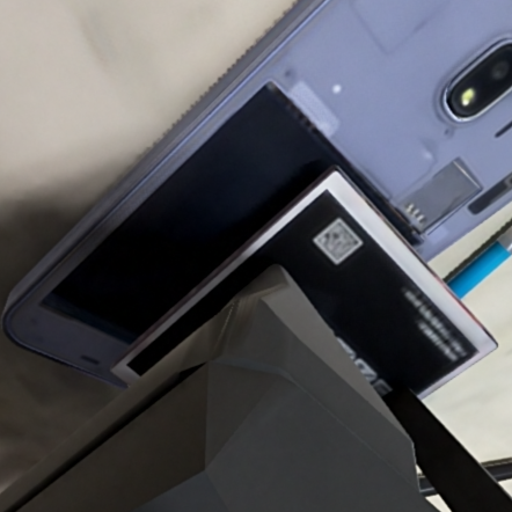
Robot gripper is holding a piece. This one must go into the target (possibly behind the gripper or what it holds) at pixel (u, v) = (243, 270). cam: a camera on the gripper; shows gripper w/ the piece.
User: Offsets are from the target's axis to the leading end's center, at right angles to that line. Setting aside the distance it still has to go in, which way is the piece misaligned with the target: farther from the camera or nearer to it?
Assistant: Farther
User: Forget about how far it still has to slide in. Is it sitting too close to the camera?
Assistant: No
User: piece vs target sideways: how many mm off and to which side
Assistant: 9 mm, right
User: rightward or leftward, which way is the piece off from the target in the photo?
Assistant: rightward
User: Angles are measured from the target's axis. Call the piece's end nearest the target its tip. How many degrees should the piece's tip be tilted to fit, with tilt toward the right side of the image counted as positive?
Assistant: -10°
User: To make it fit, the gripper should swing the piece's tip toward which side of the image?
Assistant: Left
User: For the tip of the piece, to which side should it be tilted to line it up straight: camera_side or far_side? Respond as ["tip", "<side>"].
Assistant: ["tip", "camera_side"]
